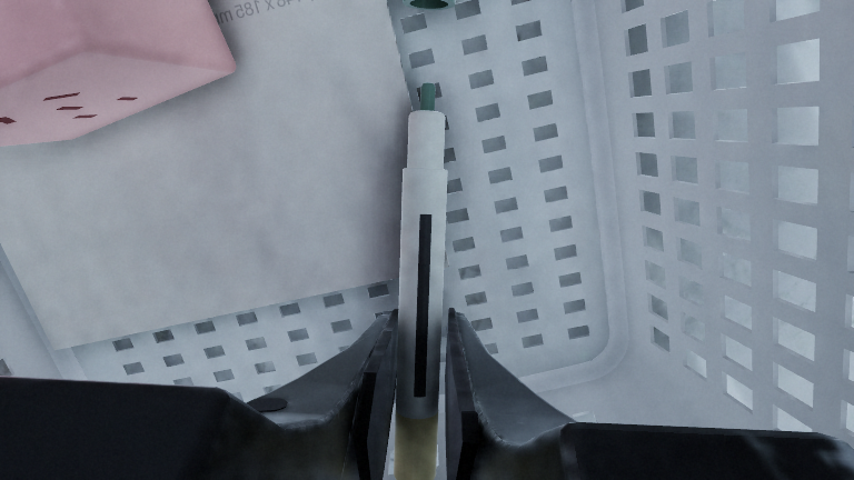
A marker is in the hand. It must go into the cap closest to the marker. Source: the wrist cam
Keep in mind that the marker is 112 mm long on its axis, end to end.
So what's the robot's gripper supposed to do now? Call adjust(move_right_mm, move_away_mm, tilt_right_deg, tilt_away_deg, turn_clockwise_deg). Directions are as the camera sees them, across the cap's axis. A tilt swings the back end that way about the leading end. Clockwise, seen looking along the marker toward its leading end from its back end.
adjust(-0.4, 3.0, 0, 8, 0)
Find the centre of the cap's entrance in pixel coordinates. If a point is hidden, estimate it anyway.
(429, 3)
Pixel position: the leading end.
(428, 82)
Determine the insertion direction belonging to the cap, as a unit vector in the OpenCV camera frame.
[0.03, -0.97, -0.24]
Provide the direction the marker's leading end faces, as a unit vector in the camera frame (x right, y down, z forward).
[0.03, -0.99, -0.10]
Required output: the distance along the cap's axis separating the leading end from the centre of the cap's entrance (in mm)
20.0 mm
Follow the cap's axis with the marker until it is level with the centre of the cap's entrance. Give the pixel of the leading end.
(430, 1)
